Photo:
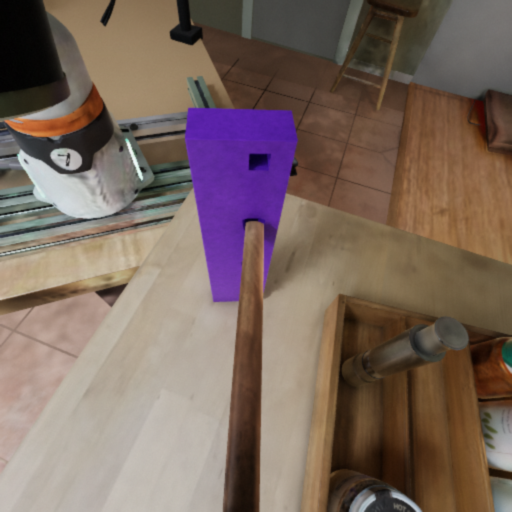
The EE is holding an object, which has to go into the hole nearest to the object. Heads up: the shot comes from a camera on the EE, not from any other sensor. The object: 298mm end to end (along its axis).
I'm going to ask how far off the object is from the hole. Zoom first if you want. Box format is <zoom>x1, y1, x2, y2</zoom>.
<zoom>200, 190, 300, 290</zoom>
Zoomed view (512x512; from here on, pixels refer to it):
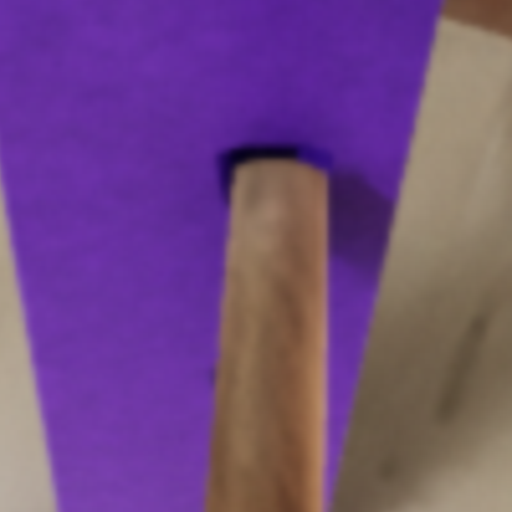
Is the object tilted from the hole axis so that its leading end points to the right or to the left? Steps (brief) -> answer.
Leading end at [278, 186]
30 mm back along its center line: [269, 370]
If it were straight, that would be at [290, 371]
The difference has a component of 21.3 px to the left
At about 7.63 px/mm, that's 21.3 / 7.63 = 2.8 mm
Its tail end leans asin(2.8 / 30) = 5° that way, so its leading end points to the right
So: Right
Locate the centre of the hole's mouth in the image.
[273, 179]
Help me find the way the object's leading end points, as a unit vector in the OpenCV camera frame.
[0.04, -0.86, 0.51]
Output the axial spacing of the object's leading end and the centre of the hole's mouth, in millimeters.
3.1 mm
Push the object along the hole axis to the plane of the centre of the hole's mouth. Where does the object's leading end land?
[277, 168]
